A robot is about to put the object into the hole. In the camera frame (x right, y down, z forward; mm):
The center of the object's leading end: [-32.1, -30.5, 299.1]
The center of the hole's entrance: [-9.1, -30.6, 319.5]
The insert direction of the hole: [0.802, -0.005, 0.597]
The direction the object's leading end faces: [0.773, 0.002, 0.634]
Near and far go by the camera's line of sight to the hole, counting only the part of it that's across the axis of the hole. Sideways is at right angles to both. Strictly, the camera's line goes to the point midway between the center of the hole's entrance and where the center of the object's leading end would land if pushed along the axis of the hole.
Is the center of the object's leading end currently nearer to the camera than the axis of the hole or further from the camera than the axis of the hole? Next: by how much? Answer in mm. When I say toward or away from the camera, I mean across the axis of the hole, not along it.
Nearer, 2.5 mm

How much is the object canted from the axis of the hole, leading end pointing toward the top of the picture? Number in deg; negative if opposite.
-1

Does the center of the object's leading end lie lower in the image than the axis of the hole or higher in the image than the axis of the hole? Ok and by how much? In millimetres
Higher, 0.3 mm

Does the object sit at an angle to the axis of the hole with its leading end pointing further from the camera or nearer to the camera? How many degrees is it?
Further, 3°
